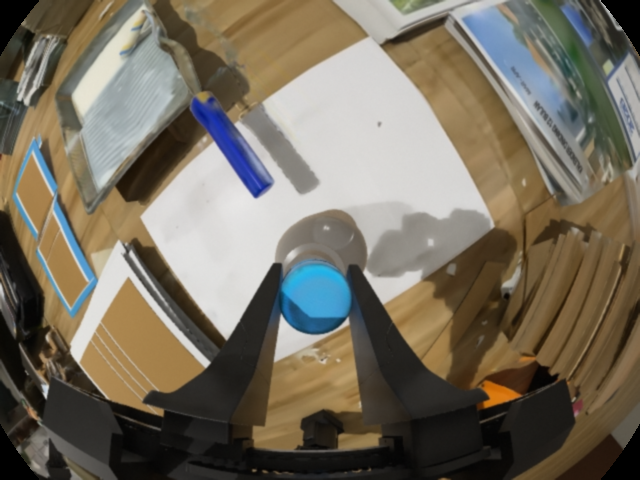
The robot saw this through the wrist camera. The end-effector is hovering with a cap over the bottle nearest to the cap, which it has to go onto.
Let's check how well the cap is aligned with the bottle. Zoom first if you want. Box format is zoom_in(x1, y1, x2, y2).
zoom_in(250, 240, 350, 340)
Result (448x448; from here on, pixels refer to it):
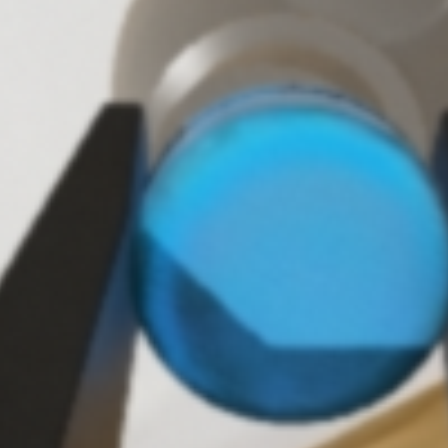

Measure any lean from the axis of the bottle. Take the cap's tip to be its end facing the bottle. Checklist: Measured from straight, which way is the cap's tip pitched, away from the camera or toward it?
The tip is pitched 11° away from the camera.

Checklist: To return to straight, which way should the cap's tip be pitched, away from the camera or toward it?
The tip should be pitched 11° toward the camera.
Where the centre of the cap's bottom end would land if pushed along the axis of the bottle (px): (295, 210)
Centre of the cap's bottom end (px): (289, 235)
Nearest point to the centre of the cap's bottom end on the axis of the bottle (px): (260, 201)

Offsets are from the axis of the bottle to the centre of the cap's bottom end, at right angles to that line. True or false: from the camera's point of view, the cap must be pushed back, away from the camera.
False

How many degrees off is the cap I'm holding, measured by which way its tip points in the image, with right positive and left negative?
-5°

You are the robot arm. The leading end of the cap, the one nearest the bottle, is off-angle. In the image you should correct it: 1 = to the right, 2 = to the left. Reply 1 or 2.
1
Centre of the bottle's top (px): (267, 178)
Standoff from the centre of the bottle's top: 7 mm
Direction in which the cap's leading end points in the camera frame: [-0.07, -0.03, 1.00]
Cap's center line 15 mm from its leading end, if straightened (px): (275, 298)
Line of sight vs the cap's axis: 14°
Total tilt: 13°
